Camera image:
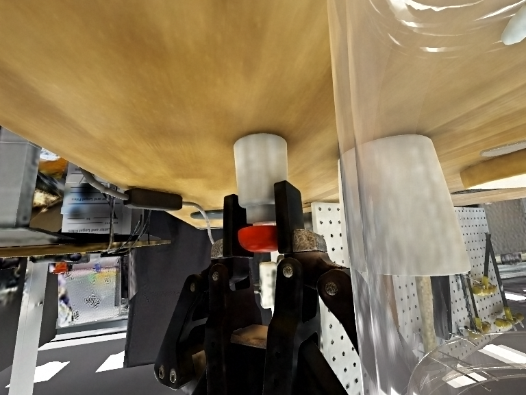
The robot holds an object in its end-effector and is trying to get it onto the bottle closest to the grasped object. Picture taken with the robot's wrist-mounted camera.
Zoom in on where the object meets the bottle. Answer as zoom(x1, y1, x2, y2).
zoom(220, 200, 320, 300)
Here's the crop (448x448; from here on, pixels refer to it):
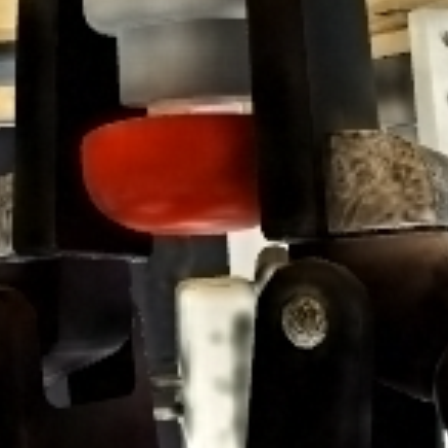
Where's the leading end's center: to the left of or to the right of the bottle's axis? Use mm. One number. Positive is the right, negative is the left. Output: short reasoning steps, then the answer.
Leading end at x=196, y=135, bottle at x=200, y=102
Gap along the axis ≈ 4.6 mm
Pushed straight on, it lands at x=194, y=100
Its miss has a component of 6.3 px to the left
Scale that way ≈ 7.47 px/mm
Offset = 6.3 / 7.47 = 0.8 mm
Answer: -0.8
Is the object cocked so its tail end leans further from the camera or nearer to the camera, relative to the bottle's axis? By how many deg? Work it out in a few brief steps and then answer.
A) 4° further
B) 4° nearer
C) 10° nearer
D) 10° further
If it were straight, the object would be seen about 89° from end-on
It's seen about 79° from end-on
Its tail end leans 89 - 79 = 10° nearer to the camera, so its leading end points further from the camera
Answer: C
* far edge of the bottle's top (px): x=200, y=106
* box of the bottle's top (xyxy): [119, 95, 281, 108]
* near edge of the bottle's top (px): x=200, y=96
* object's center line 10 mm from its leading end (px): x=199, y=214
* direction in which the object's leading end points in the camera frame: [-0.04, -0.94, 0.34]
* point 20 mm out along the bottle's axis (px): x=209, y=254
